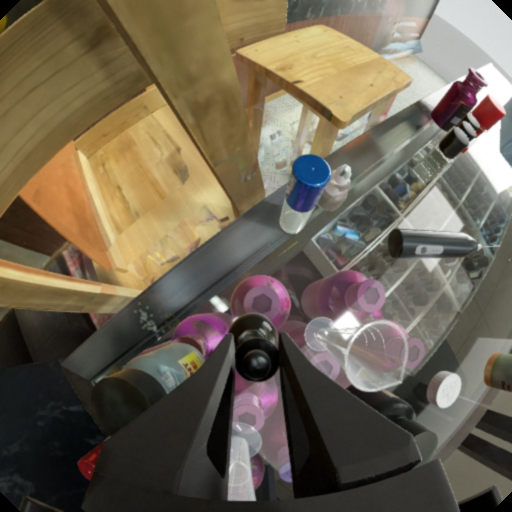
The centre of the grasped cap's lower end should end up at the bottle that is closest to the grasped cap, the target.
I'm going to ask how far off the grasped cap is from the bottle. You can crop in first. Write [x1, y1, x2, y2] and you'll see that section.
[200, 290, 300, 390]
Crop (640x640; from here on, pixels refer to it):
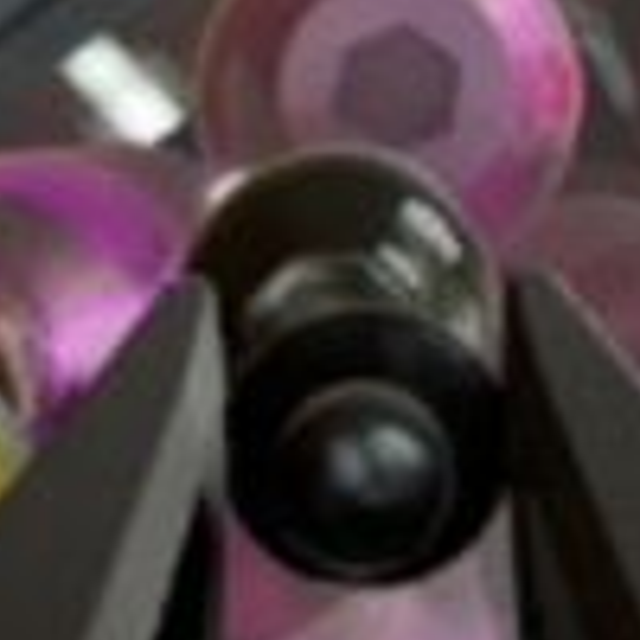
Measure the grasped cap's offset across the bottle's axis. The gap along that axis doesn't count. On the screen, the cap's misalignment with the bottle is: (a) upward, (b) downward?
(b) downward
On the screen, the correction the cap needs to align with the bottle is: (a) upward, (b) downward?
(a) upward
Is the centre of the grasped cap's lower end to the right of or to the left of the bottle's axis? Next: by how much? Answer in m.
0.0036 m right
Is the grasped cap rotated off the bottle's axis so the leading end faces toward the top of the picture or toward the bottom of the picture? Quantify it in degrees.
6 degrees down
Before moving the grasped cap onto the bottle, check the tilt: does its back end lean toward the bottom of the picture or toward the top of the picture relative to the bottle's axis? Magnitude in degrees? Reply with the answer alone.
6 degrees up
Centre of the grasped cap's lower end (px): (366, 434)
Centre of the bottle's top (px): (328, 348)
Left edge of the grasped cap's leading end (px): (230, 432)
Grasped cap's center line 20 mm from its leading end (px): (362, 465)
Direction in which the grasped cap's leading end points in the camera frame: [0.02, 0.31, 0.95]
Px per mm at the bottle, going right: 10.8
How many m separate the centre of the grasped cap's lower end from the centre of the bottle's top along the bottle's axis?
Can't tell exactly when looking along the axis: probably 0.0070 to 0.0230 m. A look from the side would help.
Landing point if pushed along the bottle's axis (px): (367, 391)
